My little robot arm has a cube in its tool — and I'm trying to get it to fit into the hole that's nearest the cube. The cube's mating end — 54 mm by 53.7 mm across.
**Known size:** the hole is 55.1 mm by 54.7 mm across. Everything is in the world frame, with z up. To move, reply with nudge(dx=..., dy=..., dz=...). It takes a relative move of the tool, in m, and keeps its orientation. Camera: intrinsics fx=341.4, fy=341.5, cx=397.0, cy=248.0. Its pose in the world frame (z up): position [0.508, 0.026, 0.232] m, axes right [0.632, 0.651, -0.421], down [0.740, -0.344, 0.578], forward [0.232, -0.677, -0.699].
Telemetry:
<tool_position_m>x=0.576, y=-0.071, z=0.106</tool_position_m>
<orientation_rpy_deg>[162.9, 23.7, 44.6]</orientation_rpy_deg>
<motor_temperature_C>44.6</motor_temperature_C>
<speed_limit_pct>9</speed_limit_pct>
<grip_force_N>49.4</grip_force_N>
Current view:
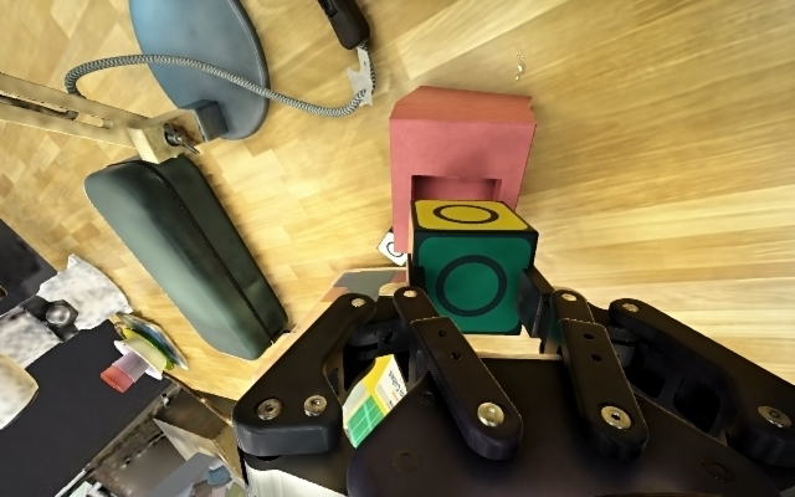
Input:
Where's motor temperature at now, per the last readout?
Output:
44.6 C

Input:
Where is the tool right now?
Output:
x=0.576, y=-0.071, z=0.106

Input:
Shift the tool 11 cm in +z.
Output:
nudge(dx=0.000, dy=0.000, dz=0.110)

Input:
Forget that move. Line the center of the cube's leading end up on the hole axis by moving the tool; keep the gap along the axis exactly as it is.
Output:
nudge(dx=-0.001, dy=0.000, dz=0.000)
